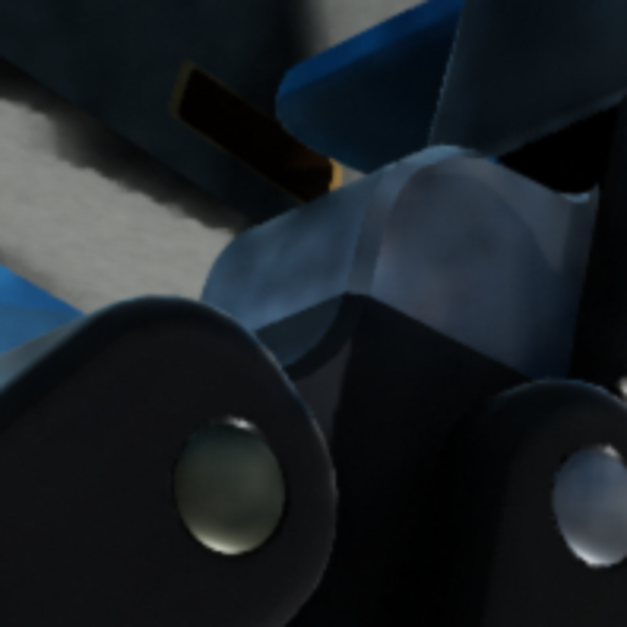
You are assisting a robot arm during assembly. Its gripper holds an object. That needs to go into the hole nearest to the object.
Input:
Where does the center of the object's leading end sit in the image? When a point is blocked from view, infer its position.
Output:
(331, 144)
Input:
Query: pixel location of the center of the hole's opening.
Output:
(258, 141)
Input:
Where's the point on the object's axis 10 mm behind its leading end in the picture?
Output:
(407, 107)
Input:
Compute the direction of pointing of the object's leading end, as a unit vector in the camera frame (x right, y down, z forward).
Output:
[-0.57, 0.31, 0.76]
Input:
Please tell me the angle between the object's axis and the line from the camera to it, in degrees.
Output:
37
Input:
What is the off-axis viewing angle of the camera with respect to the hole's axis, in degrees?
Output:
45
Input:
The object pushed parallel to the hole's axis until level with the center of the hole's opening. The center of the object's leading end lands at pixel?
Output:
(212, 162)
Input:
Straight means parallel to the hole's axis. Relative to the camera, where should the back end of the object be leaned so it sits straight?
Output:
Away from the camera
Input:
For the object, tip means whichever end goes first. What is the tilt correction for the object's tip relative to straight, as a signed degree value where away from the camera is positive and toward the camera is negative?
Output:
-11°
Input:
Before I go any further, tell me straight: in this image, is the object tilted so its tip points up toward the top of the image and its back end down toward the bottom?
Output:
No
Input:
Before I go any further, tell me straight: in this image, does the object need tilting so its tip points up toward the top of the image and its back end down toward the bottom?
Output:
Yes
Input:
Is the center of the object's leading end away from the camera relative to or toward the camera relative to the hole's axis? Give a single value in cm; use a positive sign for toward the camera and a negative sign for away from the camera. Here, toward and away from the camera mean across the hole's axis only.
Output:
0.53
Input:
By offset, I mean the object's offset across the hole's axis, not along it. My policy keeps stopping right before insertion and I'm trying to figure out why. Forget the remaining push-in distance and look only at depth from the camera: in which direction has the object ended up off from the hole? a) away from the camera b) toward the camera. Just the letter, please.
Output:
b
